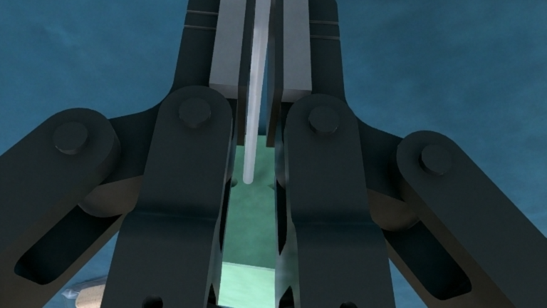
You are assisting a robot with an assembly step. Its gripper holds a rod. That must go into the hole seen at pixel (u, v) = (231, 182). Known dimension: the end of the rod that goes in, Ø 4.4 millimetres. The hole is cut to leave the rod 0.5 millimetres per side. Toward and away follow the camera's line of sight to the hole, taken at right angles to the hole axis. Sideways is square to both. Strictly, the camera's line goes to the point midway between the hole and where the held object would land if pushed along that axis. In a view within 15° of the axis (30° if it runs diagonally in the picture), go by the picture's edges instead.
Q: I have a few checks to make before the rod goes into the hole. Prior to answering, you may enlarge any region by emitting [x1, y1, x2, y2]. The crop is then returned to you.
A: [210, 120, 310, 220]
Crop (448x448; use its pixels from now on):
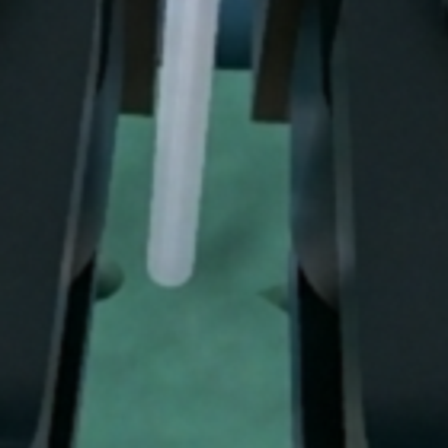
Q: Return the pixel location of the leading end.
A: [169, 269]
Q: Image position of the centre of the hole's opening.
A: [98, 279]
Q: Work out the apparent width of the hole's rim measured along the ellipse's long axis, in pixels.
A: 54 px
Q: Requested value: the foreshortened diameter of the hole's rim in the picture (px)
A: 41 px
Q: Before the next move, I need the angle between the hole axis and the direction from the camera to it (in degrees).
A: 39 deg
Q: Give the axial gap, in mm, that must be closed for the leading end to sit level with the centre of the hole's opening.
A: 4 mm
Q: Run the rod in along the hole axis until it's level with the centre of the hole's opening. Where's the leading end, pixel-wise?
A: [178, 291]
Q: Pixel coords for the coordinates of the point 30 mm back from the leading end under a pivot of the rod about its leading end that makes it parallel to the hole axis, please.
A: [91, 62]
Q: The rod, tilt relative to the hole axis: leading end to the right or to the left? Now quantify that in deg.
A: Left, 11 deg
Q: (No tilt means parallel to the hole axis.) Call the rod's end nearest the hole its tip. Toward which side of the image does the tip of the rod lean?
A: Left
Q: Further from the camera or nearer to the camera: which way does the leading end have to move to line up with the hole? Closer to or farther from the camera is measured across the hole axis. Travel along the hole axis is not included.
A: Further
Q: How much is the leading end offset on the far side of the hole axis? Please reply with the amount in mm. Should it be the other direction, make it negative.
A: -5
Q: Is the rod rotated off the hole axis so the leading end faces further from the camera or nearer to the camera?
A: Further
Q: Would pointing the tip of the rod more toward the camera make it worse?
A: No
